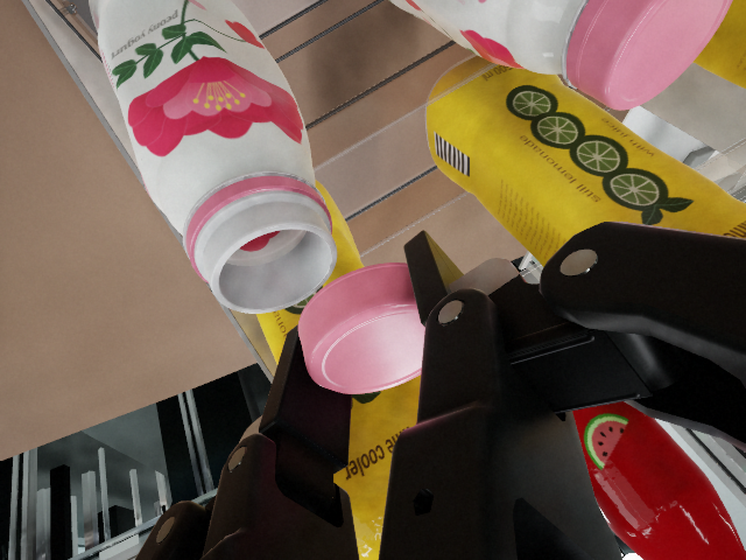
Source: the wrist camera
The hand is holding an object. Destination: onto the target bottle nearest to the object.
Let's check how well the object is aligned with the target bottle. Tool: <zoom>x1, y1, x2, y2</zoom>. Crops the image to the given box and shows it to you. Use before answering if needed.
<zoom>140, 70, 540, 470</zoom>
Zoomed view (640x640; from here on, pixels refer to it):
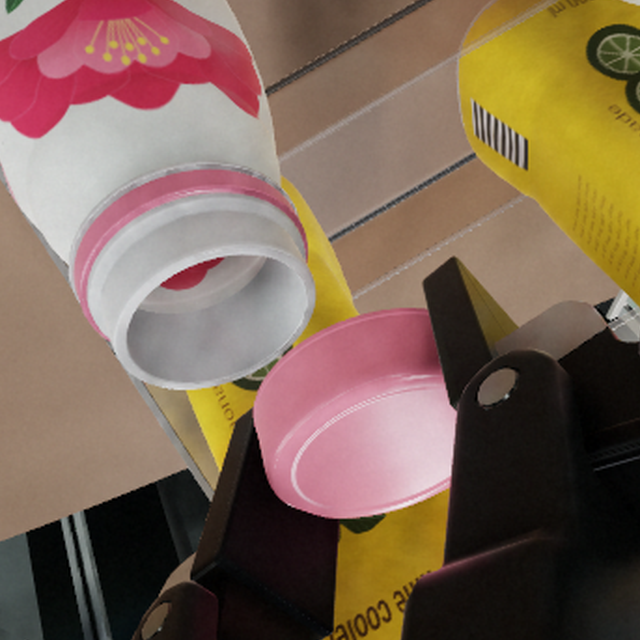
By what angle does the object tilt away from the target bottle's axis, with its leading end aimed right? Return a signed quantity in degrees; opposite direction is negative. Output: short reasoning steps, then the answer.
Leading end at (373, 394)
10 mm back along its center line: (391, 443)
If it were straight, that would be at (401, 443)
The difference has a component of 9.6 px left
At about 6.3 px/mm, that's 9.6 / 6.3 = 1.5 mm
Its back end leans asin(1.5 / 10) = 9° that way, so its leading end points right
=> 9
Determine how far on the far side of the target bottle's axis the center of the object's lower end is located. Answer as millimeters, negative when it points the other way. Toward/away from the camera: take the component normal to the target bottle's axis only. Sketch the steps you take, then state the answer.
Leading end at (373, 394), target bottle at (222, 325)
Gap along the axis ≈ 19.7 mm
Pushed straight on, it lands at (326, 312)
Its miss has a component of 34.1 px farther from the camera
Scale that way ≈ 3.48 px/mm
Offset = 34.1 / 3.48 = 9.8 mm
=> 9.8
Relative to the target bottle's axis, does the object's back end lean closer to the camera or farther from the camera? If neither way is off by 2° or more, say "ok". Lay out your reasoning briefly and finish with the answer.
Leading end at (373, 394)
10 mm back along its center line: (391, 443)
If it were straight, that would be at (401, 443)
The difference has a component of 3.2 px closer to the camera
At about 2.52 px/mm, that's 3.2 / 2.52 = 1.3 mm
Its back end leans asin(1.3 / 10) = 7° that way, so its leading end points farther from the camera
=> Closer
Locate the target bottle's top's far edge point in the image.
(254, 374)
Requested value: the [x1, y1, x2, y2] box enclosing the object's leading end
[252, 307, 486, 463]
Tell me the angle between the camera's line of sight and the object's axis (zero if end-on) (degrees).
55
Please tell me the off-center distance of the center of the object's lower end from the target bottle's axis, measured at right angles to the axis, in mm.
19.8
